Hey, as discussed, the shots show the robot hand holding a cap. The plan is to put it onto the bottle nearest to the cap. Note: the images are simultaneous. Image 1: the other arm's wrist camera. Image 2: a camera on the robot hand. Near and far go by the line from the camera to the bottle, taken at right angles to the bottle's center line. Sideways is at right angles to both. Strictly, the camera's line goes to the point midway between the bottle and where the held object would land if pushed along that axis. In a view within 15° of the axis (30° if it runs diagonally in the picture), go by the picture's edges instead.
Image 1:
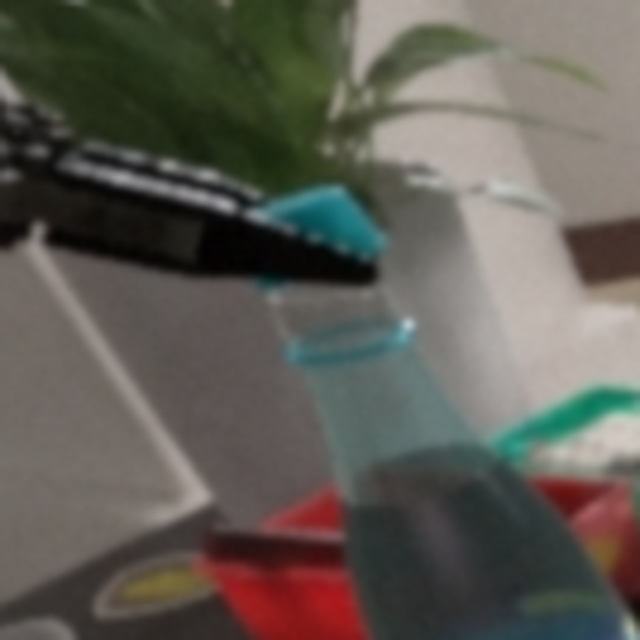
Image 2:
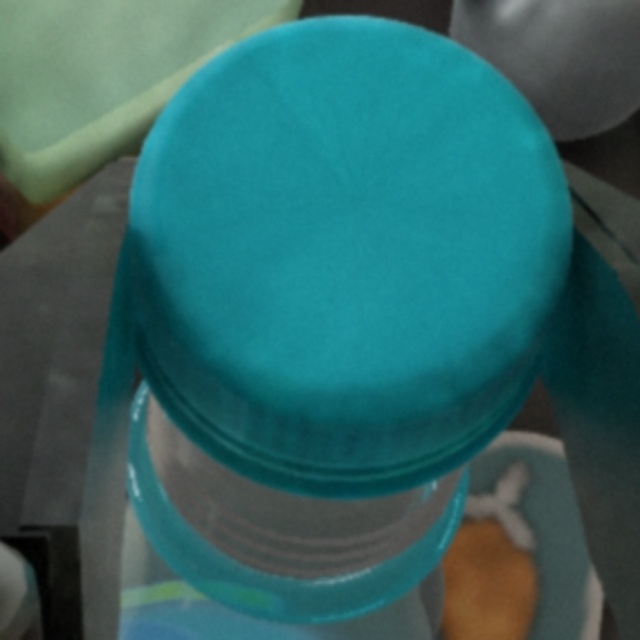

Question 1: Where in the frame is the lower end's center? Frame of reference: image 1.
[325, 266]

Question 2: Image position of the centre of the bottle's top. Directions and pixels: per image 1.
[323, 288]

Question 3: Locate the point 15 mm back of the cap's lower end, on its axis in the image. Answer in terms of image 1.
[284, 215]

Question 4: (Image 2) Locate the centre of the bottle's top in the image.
[322, 364]

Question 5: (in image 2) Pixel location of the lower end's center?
[337, 291]

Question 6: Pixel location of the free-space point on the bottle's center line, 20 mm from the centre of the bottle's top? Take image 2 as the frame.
[364, 219]

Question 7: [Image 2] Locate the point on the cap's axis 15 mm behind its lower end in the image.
[351, 214]

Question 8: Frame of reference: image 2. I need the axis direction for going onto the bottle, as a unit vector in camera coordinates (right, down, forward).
[-0.11, 0.58, 0.81]

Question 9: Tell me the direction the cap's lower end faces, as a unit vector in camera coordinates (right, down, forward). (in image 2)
[-0.02, 0.40, 0.92]

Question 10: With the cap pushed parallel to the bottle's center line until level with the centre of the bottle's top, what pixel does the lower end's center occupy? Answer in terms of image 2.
[326, 332]

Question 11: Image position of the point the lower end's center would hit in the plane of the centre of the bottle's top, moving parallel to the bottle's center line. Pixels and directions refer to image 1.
[336, 286]

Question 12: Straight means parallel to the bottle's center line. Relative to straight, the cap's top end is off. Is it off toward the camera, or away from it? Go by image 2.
toward

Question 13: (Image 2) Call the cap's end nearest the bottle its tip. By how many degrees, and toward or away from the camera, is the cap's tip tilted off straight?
13 degrees, away from the camera.

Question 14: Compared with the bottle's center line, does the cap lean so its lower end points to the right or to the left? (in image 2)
right

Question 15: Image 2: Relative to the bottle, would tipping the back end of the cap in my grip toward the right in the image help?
Yes

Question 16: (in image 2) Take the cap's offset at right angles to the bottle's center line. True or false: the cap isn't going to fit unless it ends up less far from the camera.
True

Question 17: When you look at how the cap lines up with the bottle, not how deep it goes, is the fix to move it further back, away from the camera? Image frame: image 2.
No
